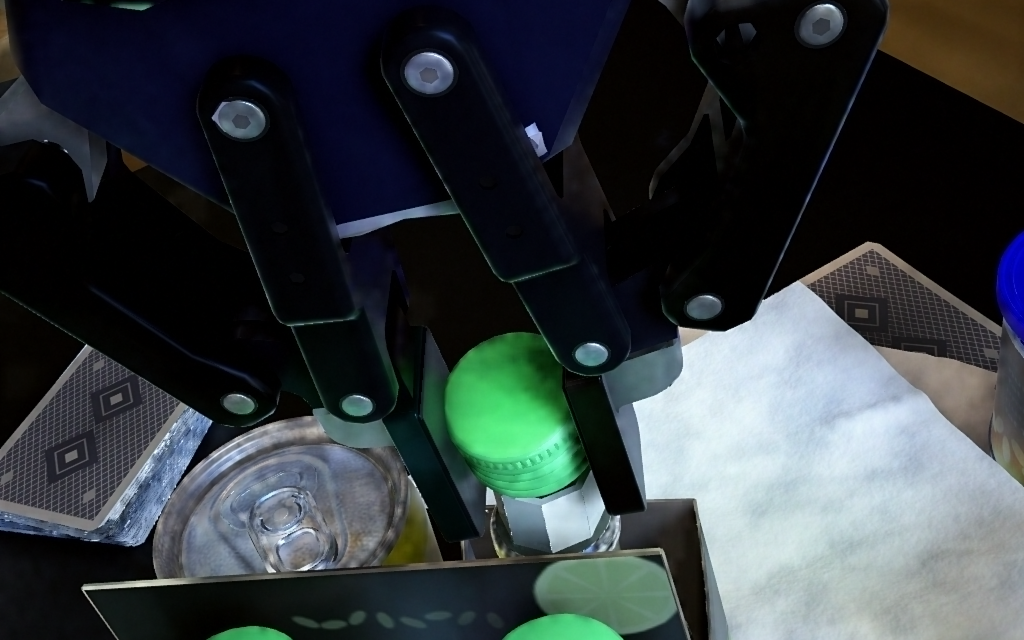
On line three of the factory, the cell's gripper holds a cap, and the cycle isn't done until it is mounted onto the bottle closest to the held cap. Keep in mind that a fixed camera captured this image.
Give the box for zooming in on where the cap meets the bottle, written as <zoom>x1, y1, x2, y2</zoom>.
<zoom>420, 280, 710, 570</zoom>
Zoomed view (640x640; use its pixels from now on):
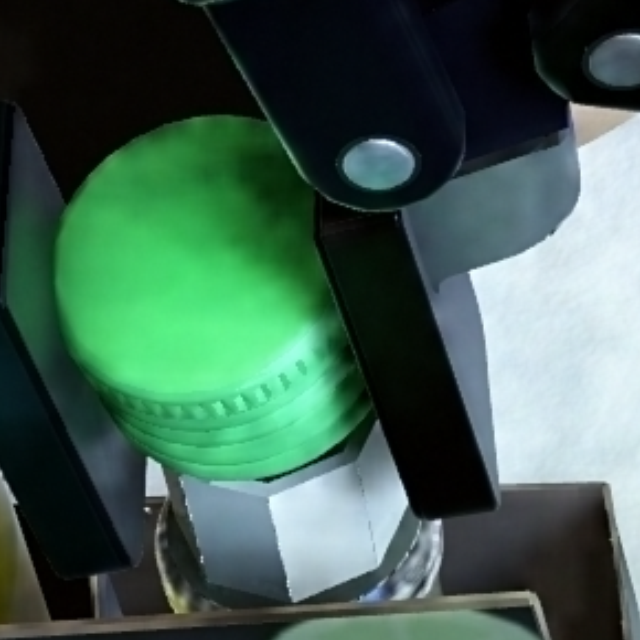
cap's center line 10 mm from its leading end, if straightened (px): (232,258)
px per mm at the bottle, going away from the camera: 8.8
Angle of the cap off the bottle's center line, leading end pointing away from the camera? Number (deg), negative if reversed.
15
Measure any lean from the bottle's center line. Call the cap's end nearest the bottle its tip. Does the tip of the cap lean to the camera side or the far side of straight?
It leans to the far side, by 15°.
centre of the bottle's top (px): (268,403)
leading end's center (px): (252,343)
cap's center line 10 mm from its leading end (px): (219,289)
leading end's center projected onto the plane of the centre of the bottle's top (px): (266,404)
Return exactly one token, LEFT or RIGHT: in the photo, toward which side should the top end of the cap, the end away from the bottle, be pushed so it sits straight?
RIGHT
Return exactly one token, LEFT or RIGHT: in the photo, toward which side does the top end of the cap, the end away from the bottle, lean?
LEFT
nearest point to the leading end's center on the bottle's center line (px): (254,342)
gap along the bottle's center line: 8 mm
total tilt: 18°
